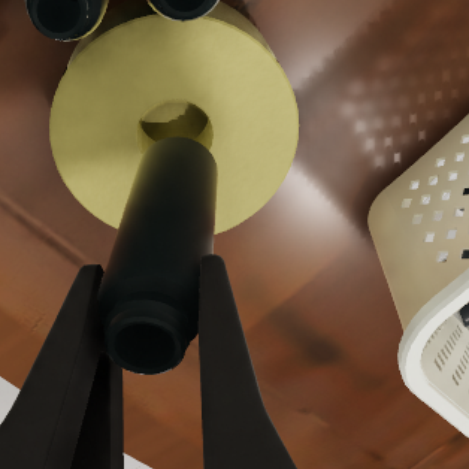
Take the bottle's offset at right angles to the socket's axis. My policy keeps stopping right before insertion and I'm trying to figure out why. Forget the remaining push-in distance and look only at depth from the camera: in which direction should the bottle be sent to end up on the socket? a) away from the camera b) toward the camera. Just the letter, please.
a
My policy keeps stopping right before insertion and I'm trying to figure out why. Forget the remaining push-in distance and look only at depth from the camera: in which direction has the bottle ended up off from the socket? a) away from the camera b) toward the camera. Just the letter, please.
b
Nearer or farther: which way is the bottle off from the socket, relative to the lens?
Nearer
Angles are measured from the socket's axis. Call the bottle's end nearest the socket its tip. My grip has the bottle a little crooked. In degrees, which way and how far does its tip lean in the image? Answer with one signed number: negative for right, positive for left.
-6°
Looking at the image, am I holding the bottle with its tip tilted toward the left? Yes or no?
No
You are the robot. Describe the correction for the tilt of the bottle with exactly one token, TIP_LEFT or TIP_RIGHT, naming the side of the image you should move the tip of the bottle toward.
TIP_LEFT
